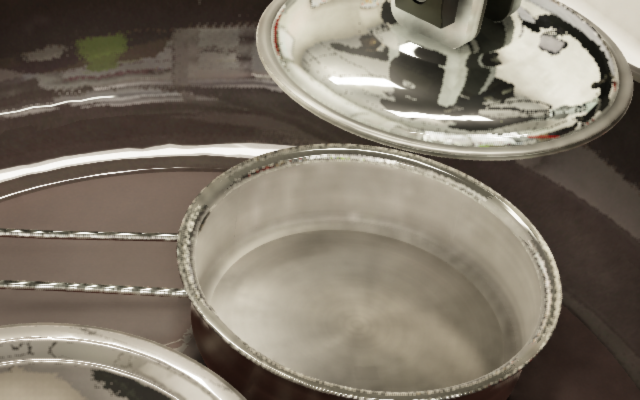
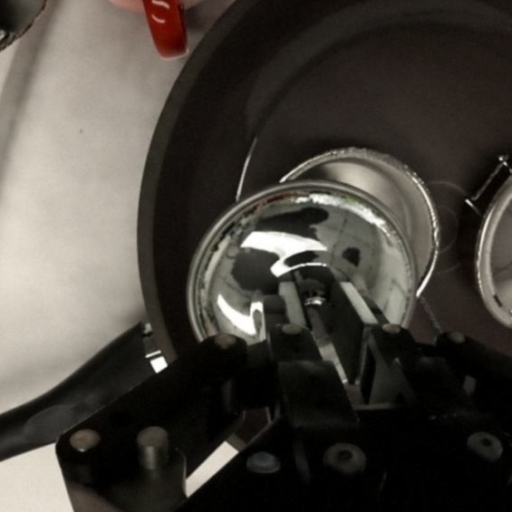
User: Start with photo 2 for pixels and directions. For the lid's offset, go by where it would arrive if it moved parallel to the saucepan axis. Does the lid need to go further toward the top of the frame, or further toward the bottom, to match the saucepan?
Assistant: Further toward the top
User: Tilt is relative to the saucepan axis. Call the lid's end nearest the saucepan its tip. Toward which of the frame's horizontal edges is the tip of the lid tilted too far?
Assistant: Toward the top edge
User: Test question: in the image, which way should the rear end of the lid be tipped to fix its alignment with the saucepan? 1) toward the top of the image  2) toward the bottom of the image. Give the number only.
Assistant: 1
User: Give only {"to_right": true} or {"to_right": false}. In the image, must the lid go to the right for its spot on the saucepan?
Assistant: {"to_right": true}
